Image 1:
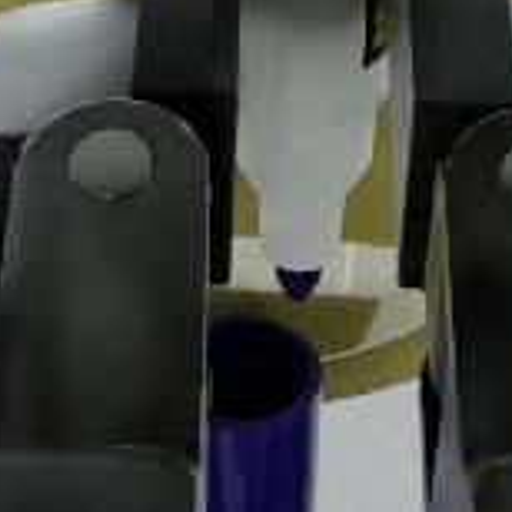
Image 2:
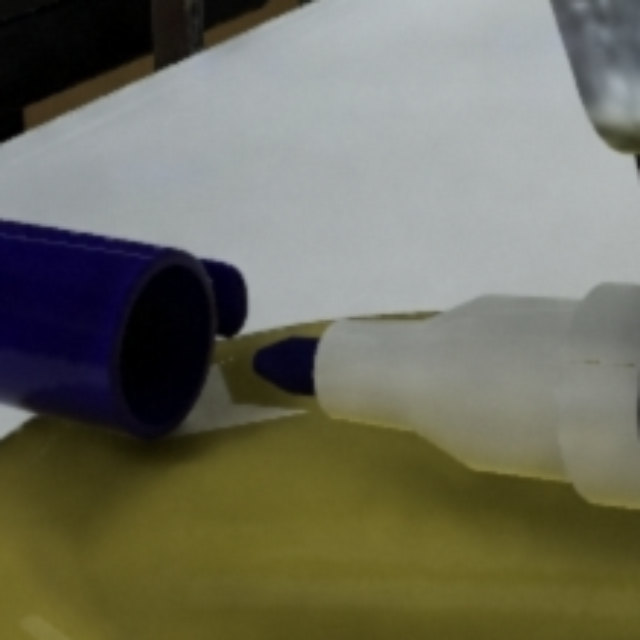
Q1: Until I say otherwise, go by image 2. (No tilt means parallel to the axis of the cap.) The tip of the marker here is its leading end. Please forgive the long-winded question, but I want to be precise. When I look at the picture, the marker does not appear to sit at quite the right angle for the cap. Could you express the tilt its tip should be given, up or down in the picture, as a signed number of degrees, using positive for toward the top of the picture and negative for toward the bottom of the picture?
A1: +6°
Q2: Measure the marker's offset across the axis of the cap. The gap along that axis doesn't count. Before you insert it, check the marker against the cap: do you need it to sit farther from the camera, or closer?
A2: Farther
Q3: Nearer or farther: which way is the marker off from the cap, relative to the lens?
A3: Nearer
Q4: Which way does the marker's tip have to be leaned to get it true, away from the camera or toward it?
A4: Toward
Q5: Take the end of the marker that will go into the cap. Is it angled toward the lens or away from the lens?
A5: Away from the lens
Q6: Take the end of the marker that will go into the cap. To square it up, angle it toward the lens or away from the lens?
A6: Toward the lens
